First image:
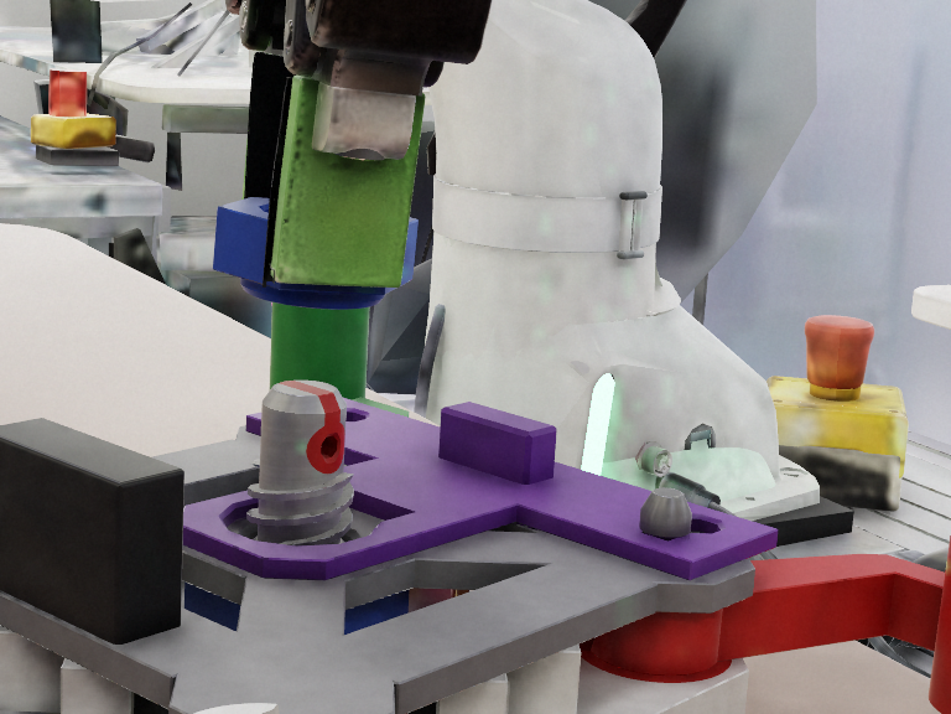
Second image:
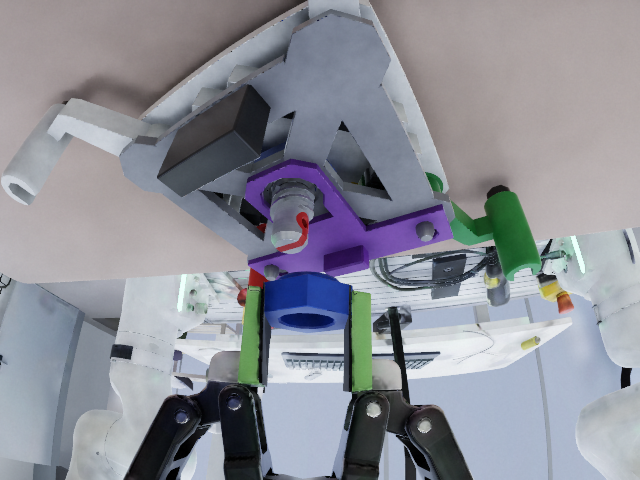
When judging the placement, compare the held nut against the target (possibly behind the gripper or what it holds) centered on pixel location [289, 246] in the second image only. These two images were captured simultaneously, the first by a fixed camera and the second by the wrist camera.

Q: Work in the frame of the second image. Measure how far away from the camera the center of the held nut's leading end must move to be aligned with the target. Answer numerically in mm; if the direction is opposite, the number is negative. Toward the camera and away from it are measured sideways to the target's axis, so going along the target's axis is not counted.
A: -2.1
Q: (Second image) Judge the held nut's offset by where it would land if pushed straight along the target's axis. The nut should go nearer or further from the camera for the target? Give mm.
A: Nearer, 2.1 mm.
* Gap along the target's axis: 16.0 mm
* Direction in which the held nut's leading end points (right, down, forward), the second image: [0.02, -0.87, 0.50]
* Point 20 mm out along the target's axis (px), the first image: (309, 283)
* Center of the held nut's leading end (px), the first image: (312, 295)
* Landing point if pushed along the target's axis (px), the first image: (309, 375)
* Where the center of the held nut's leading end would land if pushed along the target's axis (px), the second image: (309, 250)
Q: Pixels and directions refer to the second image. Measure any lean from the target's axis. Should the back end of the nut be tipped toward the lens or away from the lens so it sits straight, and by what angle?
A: Toward the lens, 3°
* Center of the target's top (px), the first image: (304, 387)
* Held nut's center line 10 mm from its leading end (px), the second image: (307, 307)
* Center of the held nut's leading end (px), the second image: (308, 284)
